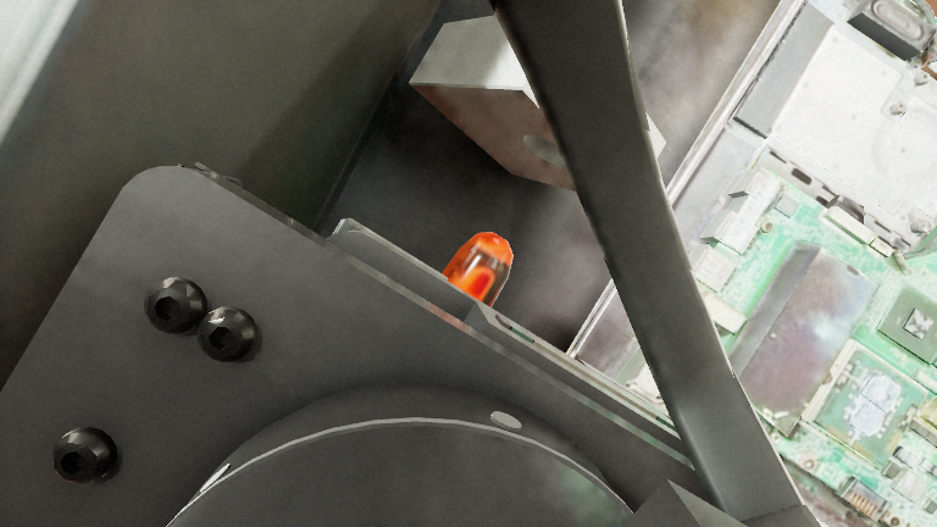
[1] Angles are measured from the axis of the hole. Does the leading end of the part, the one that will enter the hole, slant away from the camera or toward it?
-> toward

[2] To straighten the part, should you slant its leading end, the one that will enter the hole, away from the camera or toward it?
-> away

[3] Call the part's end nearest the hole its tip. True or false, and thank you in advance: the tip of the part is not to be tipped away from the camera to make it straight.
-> False

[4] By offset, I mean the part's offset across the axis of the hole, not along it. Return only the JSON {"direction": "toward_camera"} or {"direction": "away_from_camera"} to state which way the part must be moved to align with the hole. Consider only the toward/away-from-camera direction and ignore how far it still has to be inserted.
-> {"direction": "away_from_camera"}

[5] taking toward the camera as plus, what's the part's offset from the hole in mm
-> +9.8 mm
